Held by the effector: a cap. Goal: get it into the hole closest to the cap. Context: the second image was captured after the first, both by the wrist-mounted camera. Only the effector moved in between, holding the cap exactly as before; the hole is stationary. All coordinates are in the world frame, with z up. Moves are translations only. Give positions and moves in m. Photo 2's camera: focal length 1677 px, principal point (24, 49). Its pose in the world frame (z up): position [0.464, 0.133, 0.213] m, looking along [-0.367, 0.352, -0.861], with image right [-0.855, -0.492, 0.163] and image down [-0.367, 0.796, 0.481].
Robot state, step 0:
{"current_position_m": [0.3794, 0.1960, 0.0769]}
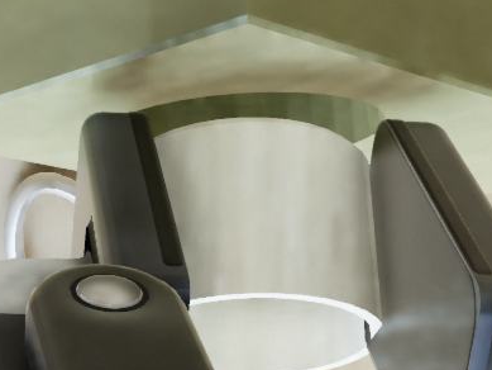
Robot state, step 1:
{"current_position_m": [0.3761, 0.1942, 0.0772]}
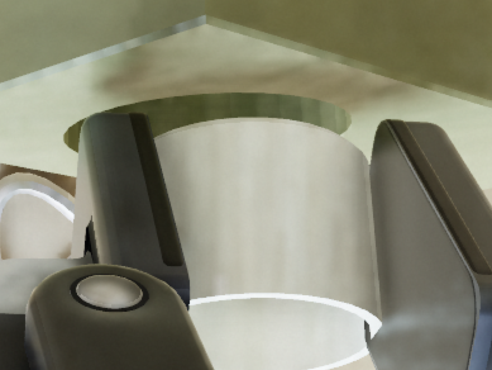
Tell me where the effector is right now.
[0.3761, 0.1942, 0.0772]
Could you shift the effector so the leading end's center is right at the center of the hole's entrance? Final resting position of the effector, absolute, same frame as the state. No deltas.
[0.3752, 0.1970, 0.0653]
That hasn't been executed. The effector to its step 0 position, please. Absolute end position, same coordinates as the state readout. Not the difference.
[0.3794, 0.1960, 0.0769]
